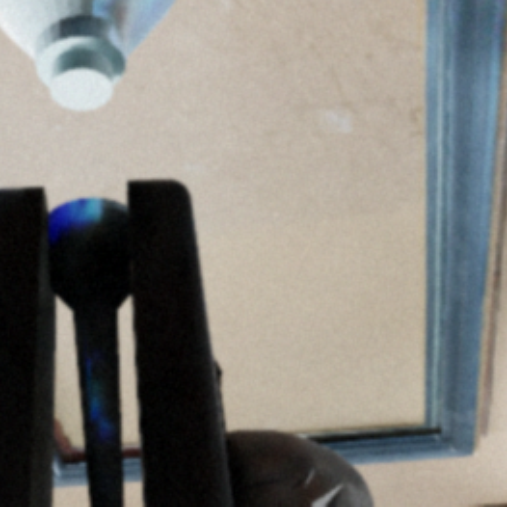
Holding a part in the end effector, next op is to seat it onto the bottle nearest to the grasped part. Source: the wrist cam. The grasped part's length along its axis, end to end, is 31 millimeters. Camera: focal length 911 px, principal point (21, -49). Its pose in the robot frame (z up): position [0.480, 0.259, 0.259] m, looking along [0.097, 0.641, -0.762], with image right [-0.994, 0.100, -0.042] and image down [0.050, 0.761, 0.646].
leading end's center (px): (90, 235)
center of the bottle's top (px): (81, 90)
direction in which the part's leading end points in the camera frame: [0.01, -0.56, 0.83]
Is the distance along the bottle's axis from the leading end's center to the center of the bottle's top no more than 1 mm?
no
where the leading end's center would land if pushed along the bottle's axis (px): (87, 71)
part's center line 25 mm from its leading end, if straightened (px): (94, 463)
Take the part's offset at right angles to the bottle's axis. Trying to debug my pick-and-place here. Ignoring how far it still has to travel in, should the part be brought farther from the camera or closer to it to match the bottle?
Farther
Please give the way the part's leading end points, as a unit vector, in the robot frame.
[0.05, 0.11, -0.99]
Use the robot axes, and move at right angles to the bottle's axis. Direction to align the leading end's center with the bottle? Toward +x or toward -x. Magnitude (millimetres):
+x, 1.1 mm
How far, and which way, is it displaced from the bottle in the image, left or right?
0.9 mm right
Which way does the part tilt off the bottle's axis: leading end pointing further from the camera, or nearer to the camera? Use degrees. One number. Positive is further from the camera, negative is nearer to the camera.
+6
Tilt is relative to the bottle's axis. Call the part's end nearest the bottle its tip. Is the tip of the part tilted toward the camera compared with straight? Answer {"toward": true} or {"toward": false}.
{"toward": false}
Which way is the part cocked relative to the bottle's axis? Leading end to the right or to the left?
left
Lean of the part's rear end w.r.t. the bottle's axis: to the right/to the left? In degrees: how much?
right, 2 degrees
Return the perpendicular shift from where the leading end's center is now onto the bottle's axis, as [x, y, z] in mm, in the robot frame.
[1.1, 3.8, 0.0]
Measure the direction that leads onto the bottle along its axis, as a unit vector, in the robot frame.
[0.00, 0.00, -1.00]
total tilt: 7 degrees
